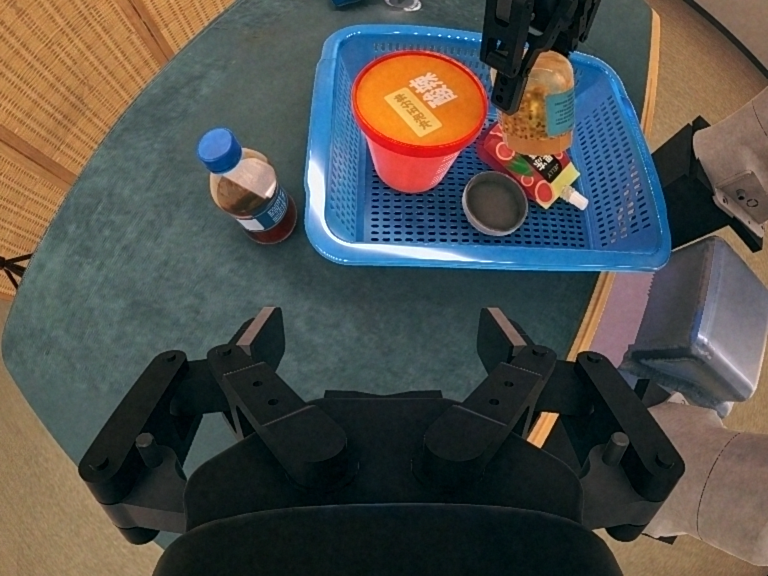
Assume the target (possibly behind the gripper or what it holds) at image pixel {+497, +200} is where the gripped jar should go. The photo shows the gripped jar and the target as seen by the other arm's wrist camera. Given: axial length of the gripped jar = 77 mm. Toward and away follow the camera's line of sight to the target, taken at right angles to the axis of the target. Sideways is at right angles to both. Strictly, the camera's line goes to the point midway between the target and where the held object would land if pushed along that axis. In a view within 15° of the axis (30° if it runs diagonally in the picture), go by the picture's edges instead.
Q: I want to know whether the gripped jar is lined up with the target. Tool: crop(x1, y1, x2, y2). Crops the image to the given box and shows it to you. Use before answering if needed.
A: crop(410, 0, 650, 240)
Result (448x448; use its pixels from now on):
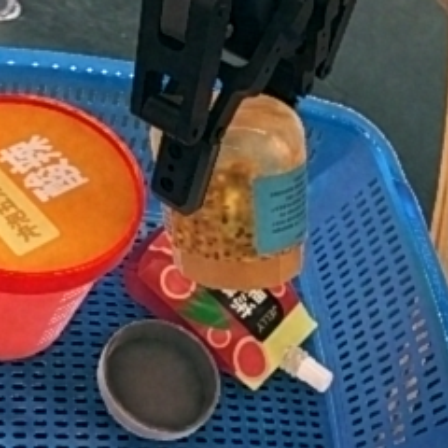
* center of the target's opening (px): (162, 374)
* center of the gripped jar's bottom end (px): (238, 258)
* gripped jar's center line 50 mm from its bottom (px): (230, 160)
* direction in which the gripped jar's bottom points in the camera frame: [0.29, 0.63, 0.72]
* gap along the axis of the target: 79.7 mm
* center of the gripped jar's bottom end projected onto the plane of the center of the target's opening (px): (185, 334)
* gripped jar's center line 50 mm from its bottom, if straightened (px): (282, 195)
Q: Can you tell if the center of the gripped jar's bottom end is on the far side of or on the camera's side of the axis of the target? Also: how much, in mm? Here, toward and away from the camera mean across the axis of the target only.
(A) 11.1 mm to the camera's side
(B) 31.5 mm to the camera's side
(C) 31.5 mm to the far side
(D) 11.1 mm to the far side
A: C
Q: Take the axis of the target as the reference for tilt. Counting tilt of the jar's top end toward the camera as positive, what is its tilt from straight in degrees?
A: -13.7°
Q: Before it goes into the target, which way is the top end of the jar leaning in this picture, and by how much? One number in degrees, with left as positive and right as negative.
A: 32.5°
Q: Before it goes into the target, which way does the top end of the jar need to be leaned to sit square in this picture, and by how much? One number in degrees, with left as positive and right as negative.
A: -32.5°
